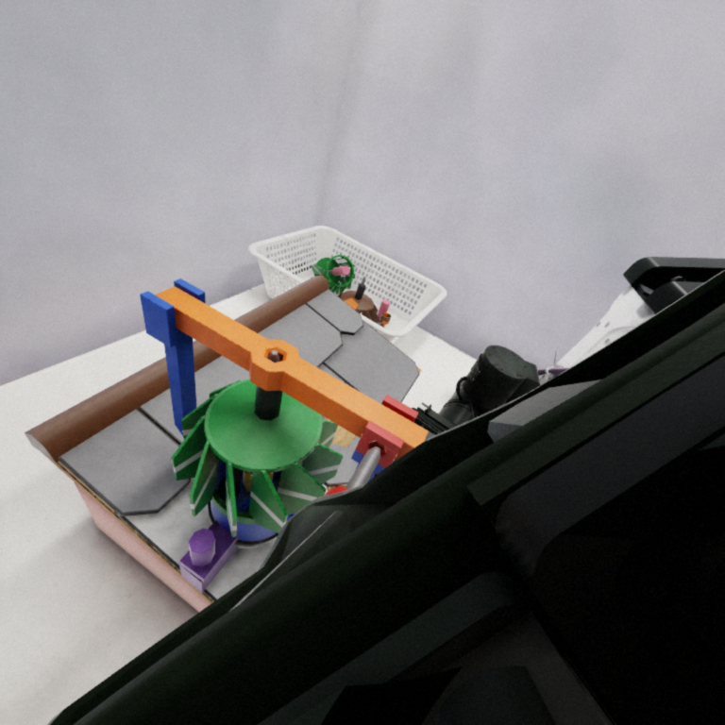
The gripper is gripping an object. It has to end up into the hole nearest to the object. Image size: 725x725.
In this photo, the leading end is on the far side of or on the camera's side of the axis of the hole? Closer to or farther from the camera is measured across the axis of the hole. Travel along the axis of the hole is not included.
Camera's side

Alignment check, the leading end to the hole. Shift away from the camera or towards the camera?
Away

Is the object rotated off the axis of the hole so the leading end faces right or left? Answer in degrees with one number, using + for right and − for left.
-0.2

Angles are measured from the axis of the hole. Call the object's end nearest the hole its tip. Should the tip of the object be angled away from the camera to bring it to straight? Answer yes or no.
no

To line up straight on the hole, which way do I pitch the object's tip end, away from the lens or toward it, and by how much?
Toward the lens, 11.3°
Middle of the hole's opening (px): (376, 448)
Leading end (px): (376, 449)
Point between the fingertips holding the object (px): (344, 520)
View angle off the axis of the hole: 51.7°
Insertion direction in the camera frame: [0.43, -0.50, 0.75]
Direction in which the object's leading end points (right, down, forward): [0.36, -0.36, 0.86]
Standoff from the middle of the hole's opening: 7.9 mm
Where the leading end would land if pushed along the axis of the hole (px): (384, 437)
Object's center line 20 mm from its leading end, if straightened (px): (355, 486)
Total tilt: 11.3°
